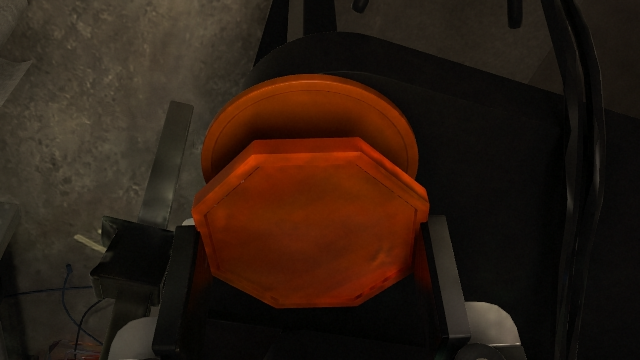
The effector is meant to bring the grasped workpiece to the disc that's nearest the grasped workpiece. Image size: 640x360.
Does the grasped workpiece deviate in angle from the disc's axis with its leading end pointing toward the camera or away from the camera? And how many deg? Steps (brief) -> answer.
Leading end at [312, 224]
10 mm back along its center line: [312, 250]
If it were straight, that would be at [313, 251]
The difference has a component of 1.2 px toward the camera
At about 2.23 px/mm, that's 1.2 / 2.23 = 0.5 mm
Its tail end leans asin(0.5 / 10) = 3° that way, so its leading end points away from the camera
Answer: 3 degrees away
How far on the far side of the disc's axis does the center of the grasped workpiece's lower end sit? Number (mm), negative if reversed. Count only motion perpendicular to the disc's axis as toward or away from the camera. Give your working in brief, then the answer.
Leading end at [312, 224], disc at [310, 171]
Gap along the axis ≈ 17.4 mm
Pushed straight on, it lands at [311, 181]
Its miss has a component of 9.9 px away from the camera
Scale that way ≈ 2.31 px/mm
Offset = 9.9 / 2.31 = 4.3 mm
Answer: 4.3
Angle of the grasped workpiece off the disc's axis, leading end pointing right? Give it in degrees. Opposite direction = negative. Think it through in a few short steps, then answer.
Leading end at [312, 224]
10 mm back along its center line: [312, 250]
If it were straight, that would be at [313, 251]
The difference has a component of 0.4 px left
At about 3.63 px/mm, that's 0.4 / 3.63 = 0.1 mm
Its tail end leans asin(0.1 / 10) = 1° that way, so its leading end points right
Answer: 1
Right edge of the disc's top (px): [418, 169]
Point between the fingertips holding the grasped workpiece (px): [312, 225]
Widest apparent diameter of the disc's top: 218 px
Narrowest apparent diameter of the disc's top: 158 px
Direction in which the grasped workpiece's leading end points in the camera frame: [-0.02, -0.67, 0.75]
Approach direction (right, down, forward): [-0.03, -0.71, 0.71]
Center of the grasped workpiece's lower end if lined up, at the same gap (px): [310, 214]
